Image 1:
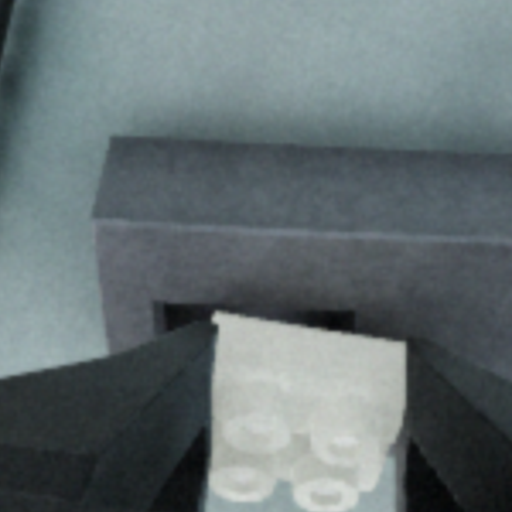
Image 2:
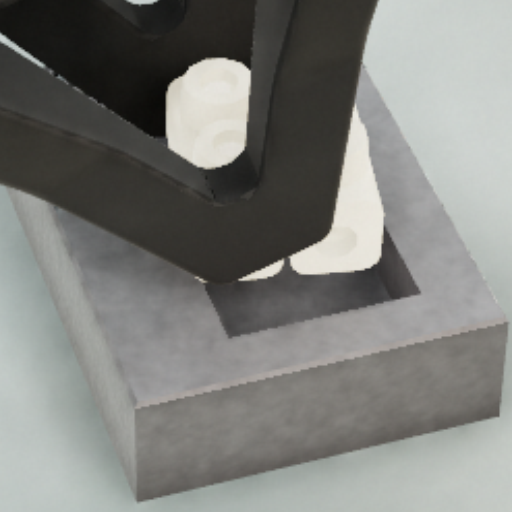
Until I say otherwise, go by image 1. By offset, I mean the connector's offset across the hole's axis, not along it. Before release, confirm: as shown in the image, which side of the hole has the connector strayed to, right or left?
Right

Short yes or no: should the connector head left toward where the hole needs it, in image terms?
Yes

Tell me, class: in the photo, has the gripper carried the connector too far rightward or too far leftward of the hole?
It has carried it too far rightward.

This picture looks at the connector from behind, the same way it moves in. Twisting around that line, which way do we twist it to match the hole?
Counterclockwise.

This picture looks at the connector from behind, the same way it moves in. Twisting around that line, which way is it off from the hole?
Clockwise.

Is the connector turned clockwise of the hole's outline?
Yes.
